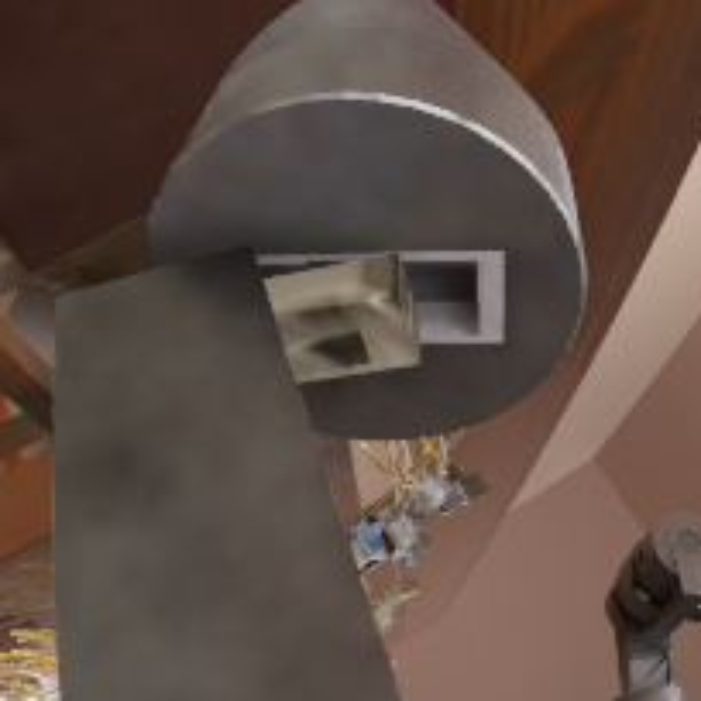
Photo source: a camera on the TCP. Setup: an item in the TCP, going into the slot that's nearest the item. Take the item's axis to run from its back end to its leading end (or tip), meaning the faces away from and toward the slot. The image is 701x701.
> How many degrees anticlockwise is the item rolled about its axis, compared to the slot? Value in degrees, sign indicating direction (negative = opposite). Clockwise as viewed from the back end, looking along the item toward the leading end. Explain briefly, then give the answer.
Across its leading end, its midline runs from [195, 327] to [409, 287]
Matched to the slot, that would run from [189, 314] to [412, 301]
So it's rolled about 9° anticlockwise
So: 9

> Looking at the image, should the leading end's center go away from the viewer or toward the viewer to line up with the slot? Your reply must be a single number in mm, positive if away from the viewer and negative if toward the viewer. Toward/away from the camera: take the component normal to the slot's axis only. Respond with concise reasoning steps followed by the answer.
Leading end at [298, 308], slot at [359, 300]
Gap along the axis ≈ 1.4 mm
Pushed straight in, it lands at [300, 300]
Its miss has a component of 13.3 px away from the viewer
Scale that way ≈ 6.06 px/mm
Offset = 13.3 / 6.06 = 2.2 mm
So: -2.2

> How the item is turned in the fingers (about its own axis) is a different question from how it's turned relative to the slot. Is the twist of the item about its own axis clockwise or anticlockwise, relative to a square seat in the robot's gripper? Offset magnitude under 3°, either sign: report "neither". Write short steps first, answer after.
Across its leading end, its midline runs from [195, 327] to [409, 287]
Square in the fingers, that would run from [188, 312] to [412, 304]
So it's rolled about 11° anticlockwise
So: anticlockwise

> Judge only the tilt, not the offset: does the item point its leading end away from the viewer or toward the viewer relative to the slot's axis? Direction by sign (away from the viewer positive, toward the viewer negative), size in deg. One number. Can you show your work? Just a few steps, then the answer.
If it were straight, the item would be seen about 43° from end-on
It's seen about 43° from end-on
Its back end leans 43 - 43 = 0°
So: 0

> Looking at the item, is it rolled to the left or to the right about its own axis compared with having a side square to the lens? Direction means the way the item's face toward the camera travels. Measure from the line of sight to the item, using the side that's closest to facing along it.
left

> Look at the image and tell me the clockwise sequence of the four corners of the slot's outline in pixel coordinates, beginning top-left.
[234, 264], [478, 259], [479, 335], [254, 336]

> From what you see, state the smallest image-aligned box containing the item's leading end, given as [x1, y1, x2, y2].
[178, 252, 419, 355]

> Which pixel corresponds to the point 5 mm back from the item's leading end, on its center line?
[293, 336]

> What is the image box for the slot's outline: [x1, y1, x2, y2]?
[234, 259, 479, 336]

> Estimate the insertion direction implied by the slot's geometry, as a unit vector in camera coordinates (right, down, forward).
[0.15, -0.68, 0.72]

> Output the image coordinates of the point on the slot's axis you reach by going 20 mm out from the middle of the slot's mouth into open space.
[335, 426]

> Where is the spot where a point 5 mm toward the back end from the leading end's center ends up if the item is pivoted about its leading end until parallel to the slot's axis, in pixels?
[290, 336]

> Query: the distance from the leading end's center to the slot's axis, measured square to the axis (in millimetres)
7.4
